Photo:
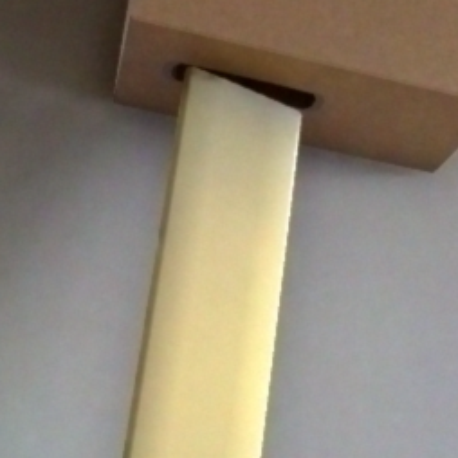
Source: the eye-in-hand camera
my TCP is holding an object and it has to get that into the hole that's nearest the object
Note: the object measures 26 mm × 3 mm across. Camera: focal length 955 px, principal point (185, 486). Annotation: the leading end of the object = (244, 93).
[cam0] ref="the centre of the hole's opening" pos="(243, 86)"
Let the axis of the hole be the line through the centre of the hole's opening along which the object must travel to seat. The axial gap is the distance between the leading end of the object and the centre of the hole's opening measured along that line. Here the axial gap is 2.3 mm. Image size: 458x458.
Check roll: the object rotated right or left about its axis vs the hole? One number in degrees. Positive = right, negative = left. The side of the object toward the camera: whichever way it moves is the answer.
12

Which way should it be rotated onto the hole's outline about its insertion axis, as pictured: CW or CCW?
CCW

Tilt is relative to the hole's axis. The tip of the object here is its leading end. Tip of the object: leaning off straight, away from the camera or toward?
Away

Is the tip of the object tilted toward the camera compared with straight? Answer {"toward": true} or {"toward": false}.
{"toward": false}

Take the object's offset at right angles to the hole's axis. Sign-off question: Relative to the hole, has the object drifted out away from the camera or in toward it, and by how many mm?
In toward the camera, 1.6 mm

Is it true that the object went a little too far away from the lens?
No

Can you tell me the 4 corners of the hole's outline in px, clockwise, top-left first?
(174, 61), (319, 94), (308, 111), (169, 79)

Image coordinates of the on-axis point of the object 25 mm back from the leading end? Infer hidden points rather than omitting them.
(229, 200)

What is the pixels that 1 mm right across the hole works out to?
4.9

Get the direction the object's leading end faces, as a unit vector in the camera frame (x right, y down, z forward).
[0.13, -0.95, 0.28]

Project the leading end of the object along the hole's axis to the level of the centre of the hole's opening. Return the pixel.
(246, 82)
